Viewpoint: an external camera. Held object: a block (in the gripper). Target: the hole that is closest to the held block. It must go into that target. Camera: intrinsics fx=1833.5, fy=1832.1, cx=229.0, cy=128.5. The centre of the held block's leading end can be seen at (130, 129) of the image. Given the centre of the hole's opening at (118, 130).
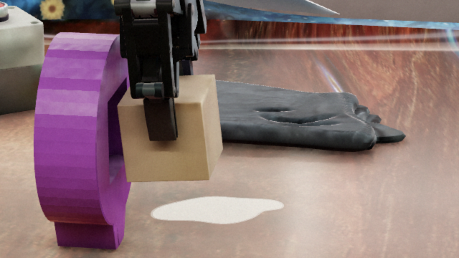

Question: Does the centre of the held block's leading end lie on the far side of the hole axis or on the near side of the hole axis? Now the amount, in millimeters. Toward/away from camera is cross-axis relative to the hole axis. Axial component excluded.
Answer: Hard to tell from this view: somewhere between 10 mm to the near side and 4 mm to the far side. A closer look or another angle would help.
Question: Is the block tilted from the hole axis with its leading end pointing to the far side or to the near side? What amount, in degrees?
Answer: Far side, 2°
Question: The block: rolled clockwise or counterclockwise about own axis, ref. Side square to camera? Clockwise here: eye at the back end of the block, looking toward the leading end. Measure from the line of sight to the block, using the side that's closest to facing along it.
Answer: Counterclockwise
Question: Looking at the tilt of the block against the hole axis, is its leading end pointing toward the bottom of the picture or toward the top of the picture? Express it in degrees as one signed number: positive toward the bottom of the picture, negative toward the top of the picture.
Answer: +5
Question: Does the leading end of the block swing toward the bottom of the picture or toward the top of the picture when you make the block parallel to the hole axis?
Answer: Up
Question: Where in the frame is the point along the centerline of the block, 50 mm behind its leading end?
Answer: (198, 127)
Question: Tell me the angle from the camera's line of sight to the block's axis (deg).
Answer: 76°
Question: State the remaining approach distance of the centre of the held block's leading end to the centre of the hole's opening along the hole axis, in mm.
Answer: 9 mm
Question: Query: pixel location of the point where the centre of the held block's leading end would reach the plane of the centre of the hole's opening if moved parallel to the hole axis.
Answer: (118, 128)
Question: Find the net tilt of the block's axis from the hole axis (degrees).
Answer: 5°
